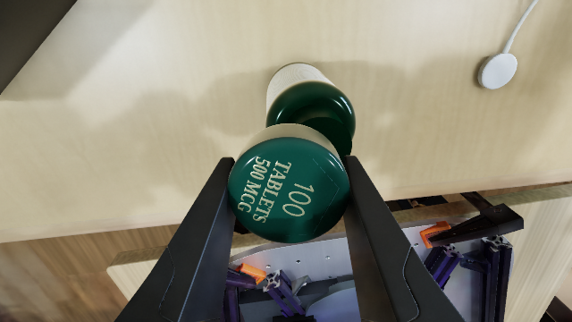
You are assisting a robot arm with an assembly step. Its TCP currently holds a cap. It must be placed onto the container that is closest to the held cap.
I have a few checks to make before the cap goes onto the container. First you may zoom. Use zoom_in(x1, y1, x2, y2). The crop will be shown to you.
zoom_in(180, 30, 410, 260)
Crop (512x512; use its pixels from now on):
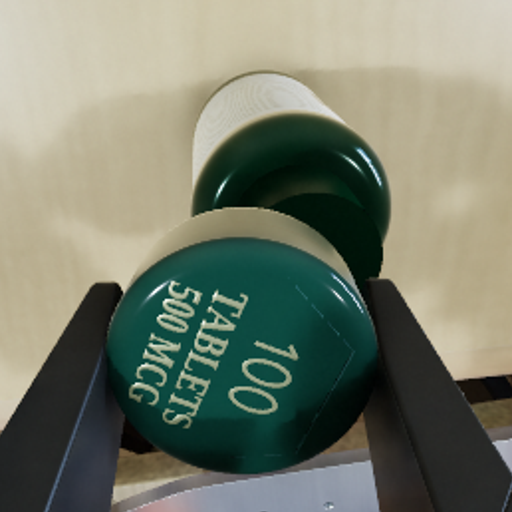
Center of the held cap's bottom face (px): x=242, y=317
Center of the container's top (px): x=309, y=263
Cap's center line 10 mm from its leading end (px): x=241, y=346
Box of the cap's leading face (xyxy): [128, 205, 357, 411]
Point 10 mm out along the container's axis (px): x=318, y=286
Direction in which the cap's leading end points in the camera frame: [0.03, -0.41, 0.91]
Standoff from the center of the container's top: 22.1 mm
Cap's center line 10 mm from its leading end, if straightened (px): x=247, y=350
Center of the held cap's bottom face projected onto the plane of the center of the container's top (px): x=235, y=262
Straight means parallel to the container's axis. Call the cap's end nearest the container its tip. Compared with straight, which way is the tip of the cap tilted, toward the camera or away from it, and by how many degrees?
Away from the camera, 5°
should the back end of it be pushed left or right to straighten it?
right
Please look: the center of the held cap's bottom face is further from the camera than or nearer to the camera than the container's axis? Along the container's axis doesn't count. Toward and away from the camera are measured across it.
Nearer
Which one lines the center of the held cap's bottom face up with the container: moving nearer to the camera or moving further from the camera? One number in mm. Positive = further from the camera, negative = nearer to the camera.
5.0
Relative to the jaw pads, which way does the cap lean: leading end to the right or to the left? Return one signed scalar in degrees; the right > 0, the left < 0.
0
